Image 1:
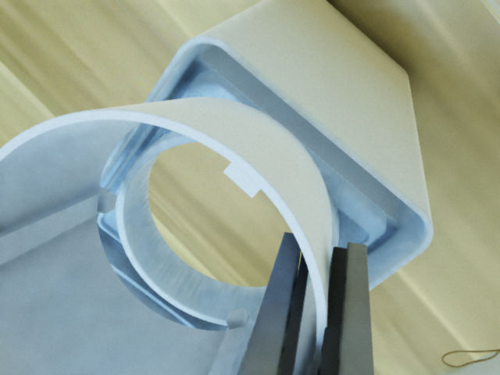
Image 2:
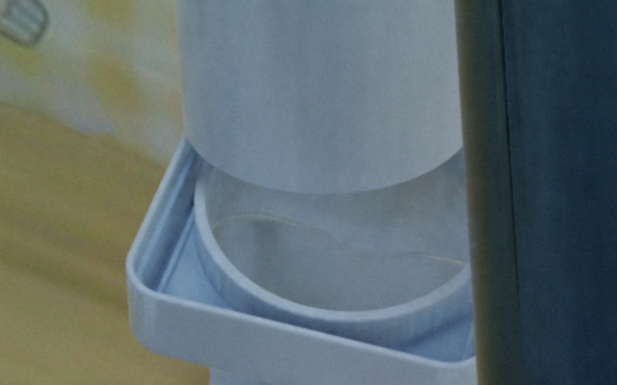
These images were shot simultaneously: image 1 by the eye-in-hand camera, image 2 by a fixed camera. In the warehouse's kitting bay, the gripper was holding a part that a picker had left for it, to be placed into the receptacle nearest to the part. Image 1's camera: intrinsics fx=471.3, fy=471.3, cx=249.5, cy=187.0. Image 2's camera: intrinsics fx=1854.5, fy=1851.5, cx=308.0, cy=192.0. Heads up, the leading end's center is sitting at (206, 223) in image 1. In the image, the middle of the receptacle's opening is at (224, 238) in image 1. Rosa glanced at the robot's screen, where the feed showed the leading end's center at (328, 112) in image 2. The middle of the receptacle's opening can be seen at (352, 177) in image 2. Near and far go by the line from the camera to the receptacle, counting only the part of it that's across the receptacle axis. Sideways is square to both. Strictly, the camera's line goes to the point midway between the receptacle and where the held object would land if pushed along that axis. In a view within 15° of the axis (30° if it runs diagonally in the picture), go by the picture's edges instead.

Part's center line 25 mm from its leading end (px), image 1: (181, 249)
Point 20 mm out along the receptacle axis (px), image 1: (207, 271)

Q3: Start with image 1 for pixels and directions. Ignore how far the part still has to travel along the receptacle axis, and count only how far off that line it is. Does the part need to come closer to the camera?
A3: No.
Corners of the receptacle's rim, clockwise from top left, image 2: (244, 12), (562, 80), (479, 371), (120, 283)
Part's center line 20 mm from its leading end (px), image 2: (327, 50)

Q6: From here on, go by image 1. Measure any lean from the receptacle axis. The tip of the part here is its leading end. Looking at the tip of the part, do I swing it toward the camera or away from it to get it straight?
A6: Toward
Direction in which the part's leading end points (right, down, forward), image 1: [0.18, -0.22, 0.96]
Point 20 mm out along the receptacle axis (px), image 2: (355, 129)
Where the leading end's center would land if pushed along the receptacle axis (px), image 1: (218, 203)
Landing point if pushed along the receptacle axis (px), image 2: (327, 143)
